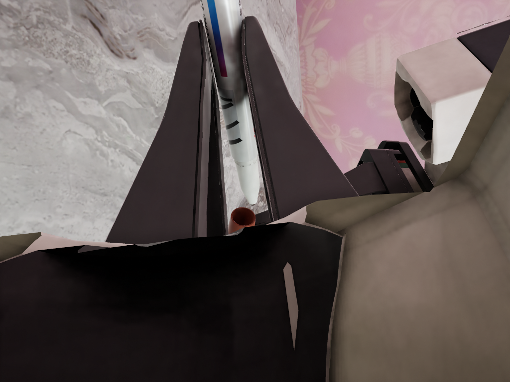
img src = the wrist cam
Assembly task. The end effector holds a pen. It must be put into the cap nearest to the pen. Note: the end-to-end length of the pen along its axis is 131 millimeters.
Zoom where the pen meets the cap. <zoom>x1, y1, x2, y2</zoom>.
<zoom>220, 150, 320, 250</zoom>
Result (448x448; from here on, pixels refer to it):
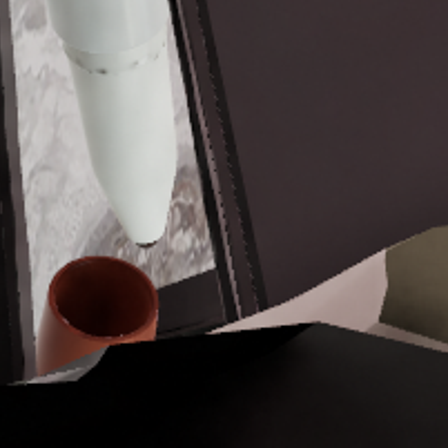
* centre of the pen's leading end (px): (147,244)
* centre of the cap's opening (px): (103,297)
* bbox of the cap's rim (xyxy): [55, 259, 151, 336]
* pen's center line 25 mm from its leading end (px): (118,65)
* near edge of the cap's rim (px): (95,335)
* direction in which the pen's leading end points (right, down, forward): [0.09, 0.63, 0.77]
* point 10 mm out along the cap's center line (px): (117,228)
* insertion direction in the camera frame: [-0.14, 0.67, 0.72]
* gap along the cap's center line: 5 mm
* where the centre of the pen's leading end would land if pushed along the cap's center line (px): (140,277)

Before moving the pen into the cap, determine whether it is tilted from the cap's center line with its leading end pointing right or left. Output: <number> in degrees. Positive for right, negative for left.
13

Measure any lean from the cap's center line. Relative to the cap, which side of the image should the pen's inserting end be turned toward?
Left

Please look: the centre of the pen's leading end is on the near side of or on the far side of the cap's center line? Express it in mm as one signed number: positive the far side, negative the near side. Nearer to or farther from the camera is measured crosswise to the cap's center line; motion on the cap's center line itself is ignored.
3

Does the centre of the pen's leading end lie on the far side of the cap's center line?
yes

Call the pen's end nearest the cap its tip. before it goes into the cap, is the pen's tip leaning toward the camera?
no

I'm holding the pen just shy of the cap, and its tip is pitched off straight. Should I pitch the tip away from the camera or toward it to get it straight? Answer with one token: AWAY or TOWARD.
TOWARD
